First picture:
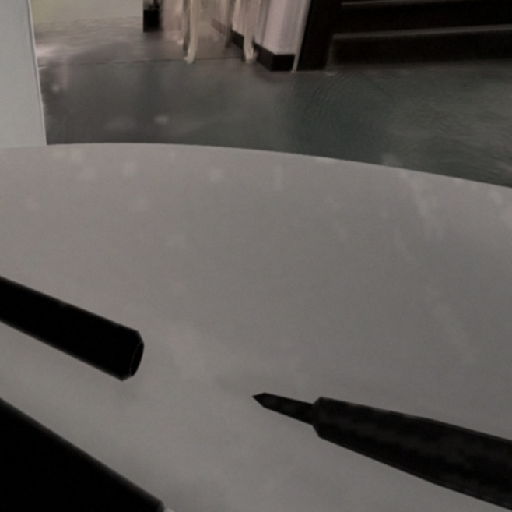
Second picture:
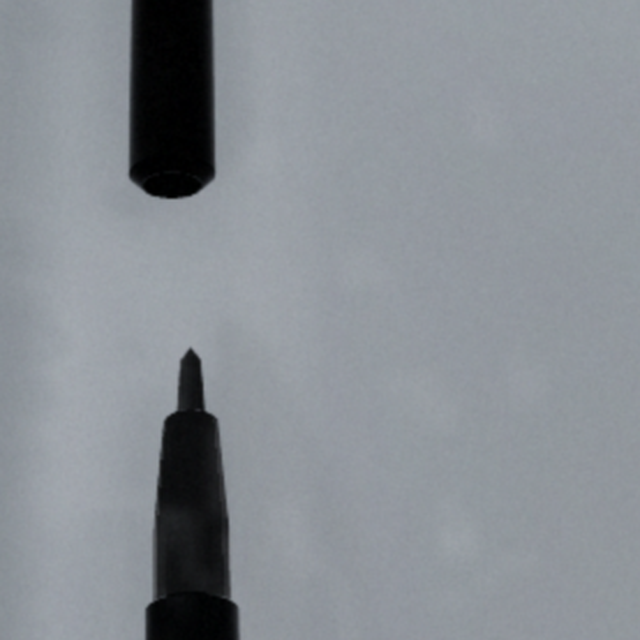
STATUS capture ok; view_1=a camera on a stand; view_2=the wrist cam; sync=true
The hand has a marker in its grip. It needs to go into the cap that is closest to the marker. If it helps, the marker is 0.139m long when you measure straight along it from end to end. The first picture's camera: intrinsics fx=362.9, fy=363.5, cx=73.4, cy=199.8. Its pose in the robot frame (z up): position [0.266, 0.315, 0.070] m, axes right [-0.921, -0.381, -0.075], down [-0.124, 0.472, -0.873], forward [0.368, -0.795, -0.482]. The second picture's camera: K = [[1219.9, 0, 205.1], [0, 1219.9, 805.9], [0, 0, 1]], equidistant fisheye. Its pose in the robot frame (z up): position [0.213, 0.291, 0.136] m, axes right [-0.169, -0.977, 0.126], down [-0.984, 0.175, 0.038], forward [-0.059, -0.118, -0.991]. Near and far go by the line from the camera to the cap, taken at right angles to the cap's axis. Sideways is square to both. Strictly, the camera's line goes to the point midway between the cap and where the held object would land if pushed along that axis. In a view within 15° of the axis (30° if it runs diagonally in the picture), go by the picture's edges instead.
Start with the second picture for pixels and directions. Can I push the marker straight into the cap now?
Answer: No. Tilt the marker's tail end 14 degrees away from the camera, pivoting on its leading end. Move the marker 2 mm left. Then push it straight in.
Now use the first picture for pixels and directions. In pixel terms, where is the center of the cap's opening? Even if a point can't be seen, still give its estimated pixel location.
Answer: [137, 358]
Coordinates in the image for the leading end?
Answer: [251, 396]
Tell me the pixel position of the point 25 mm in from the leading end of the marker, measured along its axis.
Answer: [454, 457]
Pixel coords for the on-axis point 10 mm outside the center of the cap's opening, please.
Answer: [186, 380]
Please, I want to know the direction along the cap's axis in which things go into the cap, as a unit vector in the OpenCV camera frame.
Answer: [-0.85, -0.20, 0.49]
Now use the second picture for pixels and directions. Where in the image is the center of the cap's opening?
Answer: [172, 185]
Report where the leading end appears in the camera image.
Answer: [190, 346]
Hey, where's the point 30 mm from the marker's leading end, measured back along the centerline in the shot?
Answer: [192, 593]
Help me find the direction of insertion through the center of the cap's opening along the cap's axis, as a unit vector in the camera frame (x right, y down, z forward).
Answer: [-0.01, -1.00, -0.04]
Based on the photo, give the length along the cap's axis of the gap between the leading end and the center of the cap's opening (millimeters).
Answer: 21 mm
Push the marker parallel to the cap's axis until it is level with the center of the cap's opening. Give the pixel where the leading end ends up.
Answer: [189, 183]
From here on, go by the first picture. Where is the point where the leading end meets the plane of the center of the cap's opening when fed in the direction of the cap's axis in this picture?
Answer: [140, 348]
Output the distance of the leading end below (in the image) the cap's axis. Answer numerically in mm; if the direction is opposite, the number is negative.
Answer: -2
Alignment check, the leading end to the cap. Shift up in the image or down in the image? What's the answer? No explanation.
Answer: down
